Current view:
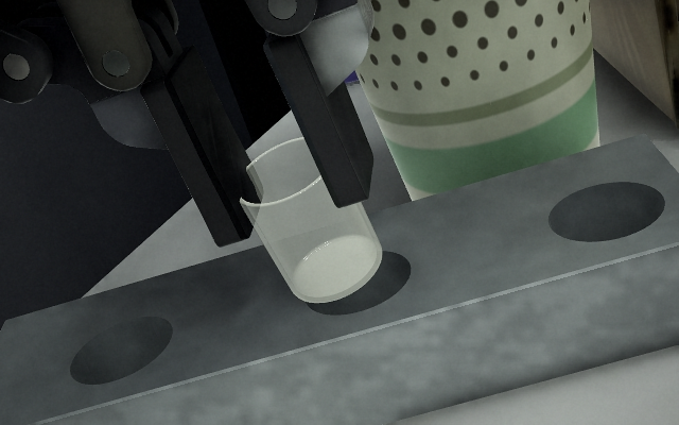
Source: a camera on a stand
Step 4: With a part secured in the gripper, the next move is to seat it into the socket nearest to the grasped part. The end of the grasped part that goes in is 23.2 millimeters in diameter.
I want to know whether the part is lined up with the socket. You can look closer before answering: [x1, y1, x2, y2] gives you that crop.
[220, 110, 490, 380]
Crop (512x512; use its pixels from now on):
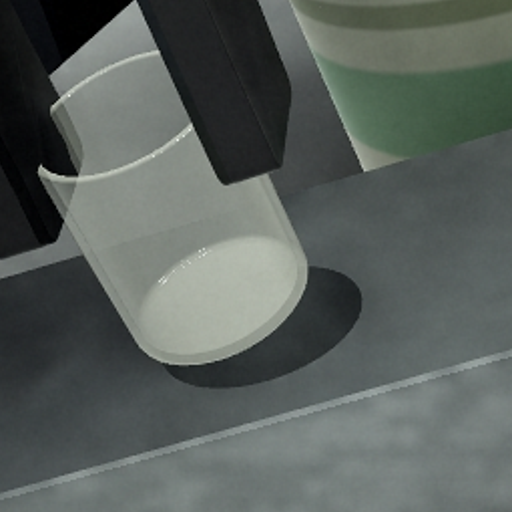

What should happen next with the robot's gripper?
Tilt the part's rear end 7° right and 7° to the far side, pivoting on its bottom. Shift the part 0.33 cm right and 0.47 cm to the near side. Then guide it straight in.
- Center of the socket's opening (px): [260, 324]
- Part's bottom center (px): [222, 301]
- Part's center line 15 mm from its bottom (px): [172, 207]
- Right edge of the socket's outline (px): [359, 289]
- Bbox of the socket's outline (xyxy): [160, 266, 362, 387]
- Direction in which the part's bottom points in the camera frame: [0.38, 0.75, 0.53]
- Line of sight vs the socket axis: 60°
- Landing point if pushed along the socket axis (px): [227, 315]
